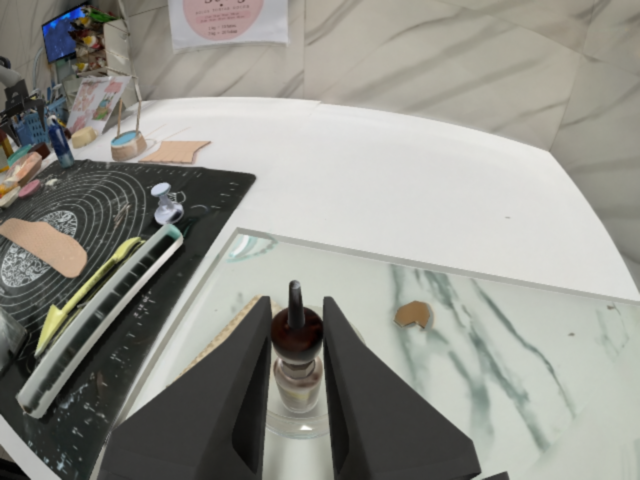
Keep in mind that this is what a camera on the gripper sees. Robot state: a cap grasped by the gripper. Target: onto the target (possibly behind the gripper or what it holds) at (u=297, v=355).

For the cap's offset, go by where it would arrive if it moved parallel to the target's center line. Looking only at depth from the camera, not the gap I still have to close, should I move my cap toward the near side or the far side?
Toward the far side.
